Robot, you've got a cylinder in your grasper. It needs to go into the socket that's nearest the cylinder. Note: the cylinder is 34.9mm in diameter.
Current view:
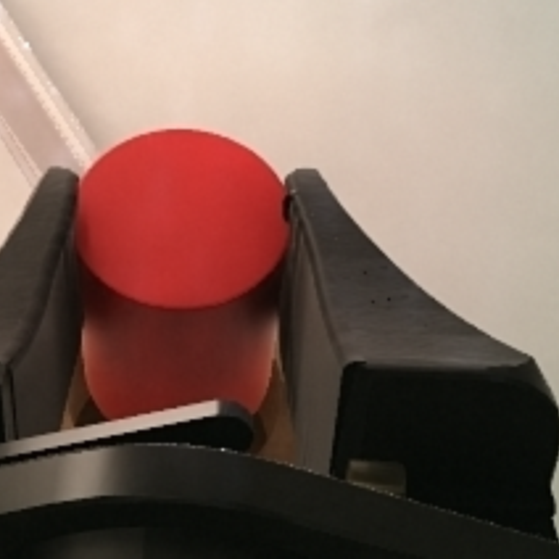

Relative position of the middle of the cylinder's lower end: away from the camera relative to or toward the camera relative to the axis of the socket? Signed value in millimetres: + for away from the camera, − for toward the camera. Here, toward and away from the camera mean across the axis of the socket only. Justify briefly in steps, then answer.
Lower end at (177, 363), socket at (173, 385)
Gap along the axis ≈ 2.0 mm
Pushed straight in, it lands at (176, 368)
Its miss has a component of 17.2 px away from the camera
Scale that way ≈ 4.75 px/mm
Offset = 17.2 / 4.75 = 3.6 mm
Answer: 3.6
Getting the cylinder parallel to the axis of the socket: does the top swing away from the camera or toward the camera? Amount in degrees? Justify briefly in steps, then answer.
If it were straight, the cylinder would be seen about 28° from end-on
It's seen about 28° from end-on
Its top leans 28 - 28 = 0°
Answer: 0 deg
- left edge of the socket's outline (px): (65, 377)
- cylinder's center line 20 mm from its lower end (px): (178, 308)
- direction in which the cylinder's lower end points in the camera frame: [0.04, 0.60, 0.80]
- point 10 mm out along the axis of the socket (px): (174, 359)
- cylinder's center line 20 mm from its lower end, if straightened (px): (180, 309)
